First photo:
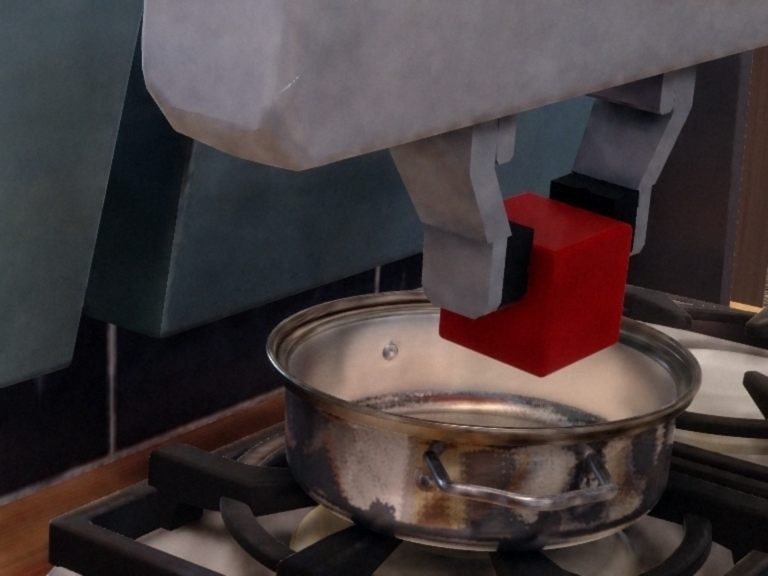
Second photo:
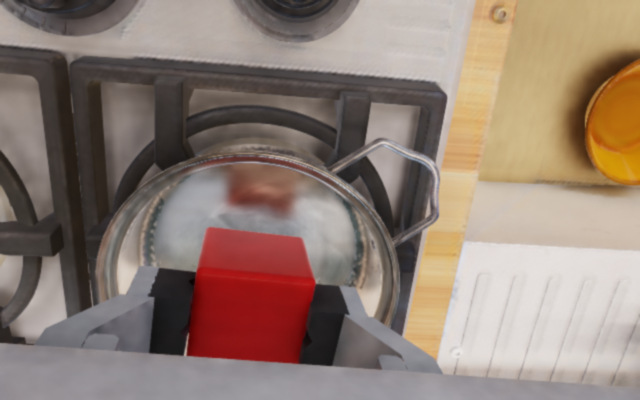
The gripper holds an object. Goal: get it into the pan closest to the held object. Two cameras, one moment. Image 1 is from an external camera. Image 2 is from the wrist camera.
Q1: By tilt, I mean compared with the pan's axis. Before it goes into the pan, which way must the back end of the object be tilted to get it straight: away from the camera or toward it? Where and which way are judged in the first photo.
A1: The back end must be tilted 6° away from the camera.

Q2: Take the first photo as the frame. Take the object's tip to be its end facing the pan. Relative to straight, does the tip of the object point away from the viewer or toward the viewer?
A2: away

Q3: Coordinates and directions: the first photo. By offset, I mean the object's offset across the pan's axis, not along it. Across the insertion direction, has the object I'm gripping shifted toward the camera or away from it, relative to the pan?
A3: It has shifted toward the camera.

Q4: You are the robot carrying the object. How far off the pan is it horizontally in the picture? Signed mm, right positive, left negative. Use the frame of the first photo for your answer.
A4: +9.9 mm

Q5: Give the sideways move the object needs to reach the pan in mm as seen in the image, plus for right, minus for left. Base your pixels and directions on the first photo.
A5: -9.9 mm
